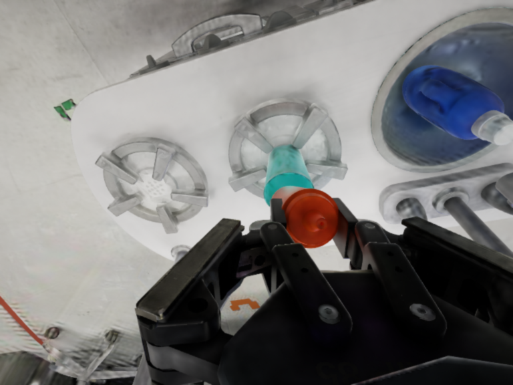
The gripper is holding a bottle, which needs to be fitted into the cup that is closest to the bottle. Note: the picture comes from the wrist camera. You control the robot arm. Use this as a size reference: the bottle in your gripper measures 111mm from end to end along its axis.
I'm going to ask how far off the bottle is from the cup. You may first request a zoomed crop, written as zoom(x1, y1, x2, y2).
zoom(200, 110, 430, 340)
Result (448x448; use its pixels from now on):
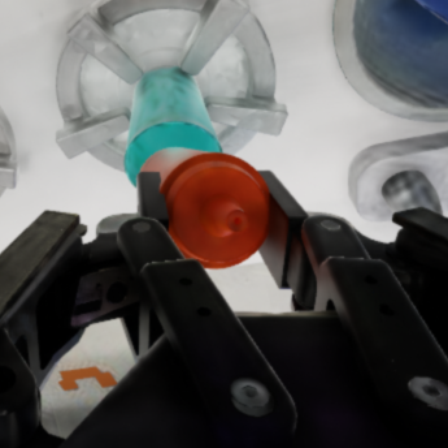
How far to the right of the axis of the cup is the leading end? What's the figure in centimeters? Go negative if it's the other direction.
-0.03
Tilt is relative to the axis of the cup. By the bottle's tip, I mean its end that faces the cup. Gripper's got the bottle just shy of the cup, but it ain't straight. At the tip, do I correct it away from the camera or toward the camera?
Toward
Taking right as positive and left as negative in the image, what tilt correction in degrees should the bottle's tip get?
7°
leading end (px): [174, 185]
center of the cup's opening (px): [173, 163]
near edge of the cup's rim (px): [169, 124]
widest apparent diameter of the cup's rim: 95 px
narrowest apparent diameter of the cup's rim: 74 px
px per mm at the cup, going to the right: 2.1
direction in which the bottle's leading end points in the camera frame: [-0.01, -0.02, 1.00]
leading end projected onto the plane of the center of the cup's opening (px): [172, 164]
